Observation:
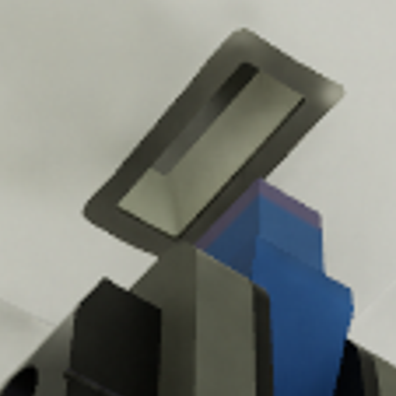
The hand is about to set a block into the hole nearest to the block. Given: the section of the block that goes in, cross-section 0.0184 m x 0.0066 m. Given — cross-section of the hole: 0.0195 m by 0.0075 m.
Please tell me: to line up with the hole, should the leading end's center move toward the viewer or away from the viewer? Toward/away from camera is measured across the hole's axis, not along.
Toward

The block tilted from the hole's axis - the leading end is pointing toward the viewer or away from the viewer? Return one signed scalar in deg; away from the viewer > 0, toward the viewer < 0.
-1

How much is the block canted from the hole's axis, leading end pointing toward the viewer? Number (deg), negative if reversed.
1

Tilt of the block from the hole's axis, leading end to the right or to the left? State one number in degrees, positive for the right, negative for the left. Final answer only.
8

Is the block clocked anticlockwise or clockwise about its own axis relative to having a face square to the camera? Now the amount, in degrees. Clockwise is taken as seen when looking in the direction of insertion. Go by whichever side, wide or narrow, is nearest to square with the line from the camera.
36° clockwise

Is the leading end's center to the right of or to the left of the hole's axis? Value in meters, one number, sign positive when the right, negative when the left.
-0.001
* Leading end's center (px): (224, 263)
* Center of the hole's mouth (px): (209, 154)
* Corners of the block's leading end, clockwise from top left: (258, 176), (322, 214), (192, 342), (131, 309)
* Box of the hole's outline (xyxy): [120, 65, 297, 237]
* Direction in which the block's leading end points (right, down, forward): [-0.01, -0.62, 0.78]
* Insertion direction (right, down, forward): [-0.15, -0.59, 0.79]
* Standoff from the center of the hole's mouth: 0.013 m
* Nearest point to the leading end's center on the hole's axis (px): (228, 244)
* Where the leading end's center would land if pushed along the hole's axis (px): (205, 172)
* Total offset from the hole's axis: 0.002 m
